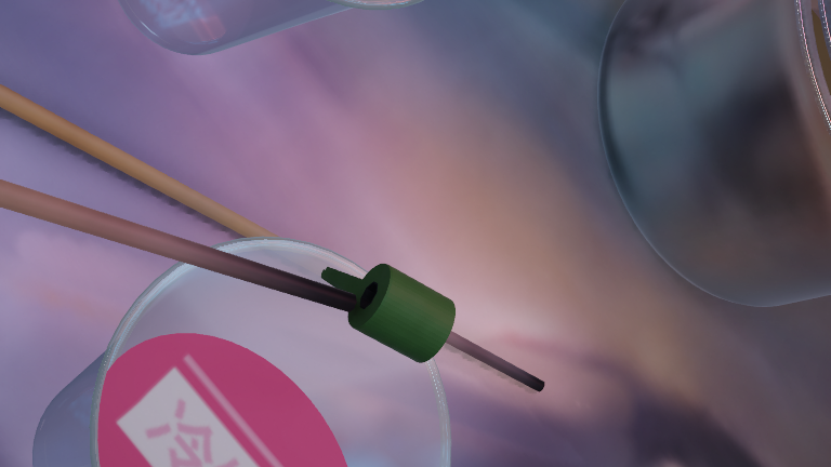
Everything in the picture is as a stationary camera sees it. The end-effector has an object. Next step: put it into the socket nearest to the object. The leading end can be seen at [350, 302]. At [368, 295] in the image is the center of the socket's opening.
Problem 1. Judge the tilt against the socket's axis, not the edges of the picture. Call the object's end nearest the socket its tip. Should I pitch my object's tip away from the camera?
No.
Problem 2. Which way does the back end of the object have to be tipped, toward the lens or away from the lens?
Away from the lens
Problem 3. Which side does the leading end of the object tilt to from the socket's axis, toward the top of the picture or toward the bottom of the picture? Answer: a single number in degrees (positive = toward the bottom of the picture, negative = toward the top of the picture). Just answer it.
-9
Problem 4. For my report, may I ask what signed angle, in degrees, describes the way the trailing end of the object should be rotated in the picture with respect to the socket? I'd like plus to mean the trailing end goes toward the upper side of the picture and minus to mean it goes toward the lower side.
+9°
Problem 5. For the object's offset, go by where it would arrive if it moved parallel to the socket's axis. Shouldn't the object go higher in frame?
Yes
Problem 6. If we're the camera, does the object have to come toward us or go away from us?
toward us
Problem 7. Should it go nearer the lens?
Yes
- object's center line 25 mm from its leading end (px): [264, 275]
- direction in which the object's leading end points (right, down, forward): [0.76, 0.28, 0.58]
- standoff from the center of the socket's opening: 1.8 mm
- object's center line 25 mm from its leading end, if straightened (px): [263, 255]
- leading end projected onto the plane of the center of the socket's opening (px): [356, 306]
